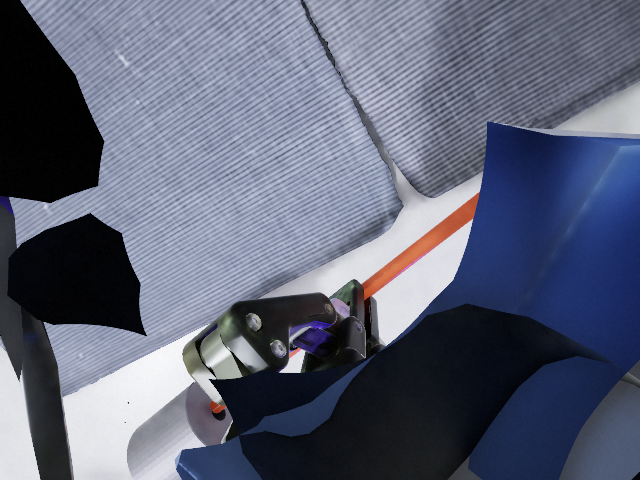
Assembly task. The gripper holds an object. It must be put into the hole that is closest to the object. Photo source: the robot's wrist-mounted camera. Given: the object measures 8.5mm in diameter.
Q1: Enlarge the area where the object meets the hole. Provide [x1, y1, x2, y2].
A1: [160, 360, 260, 460]
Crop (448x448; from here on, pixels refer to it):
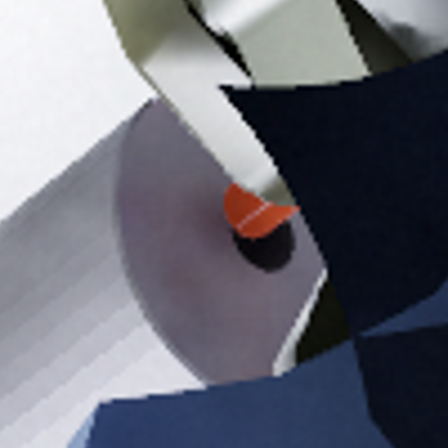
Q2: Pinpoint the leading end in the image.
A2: [247, 209]
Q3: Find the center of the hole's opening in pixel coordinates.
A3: [262, 232]
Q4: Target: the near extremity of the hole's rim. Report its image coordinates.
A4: [239, 251]
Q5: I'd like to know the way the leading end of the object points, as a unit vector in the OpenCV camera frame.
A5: [-0.73, 0.62, 0.29]
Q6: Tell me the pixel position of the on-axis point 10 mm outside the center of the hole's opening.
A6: [309, 196]
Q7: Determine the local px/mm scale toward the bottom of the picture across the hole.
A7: 7.3
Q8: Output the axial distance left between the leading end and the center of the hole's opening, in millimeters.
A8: 1.5 mm
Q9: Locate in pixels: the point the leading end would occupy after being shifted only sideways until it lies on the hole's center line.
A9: [269, 227]
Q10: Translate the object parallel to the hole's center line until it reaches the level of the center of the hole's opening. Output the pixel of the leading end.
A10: [240, 214]
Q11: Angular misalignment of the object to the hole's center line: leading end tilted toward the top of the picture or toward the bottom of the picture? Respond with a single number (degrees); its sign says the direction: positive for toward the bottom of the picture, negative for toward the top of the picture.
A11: 0
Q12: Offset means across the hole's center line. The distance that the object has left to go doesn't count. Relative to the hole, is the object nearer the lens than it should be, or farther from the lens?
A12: Nearer
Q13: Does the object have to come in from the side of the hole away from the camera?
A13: No
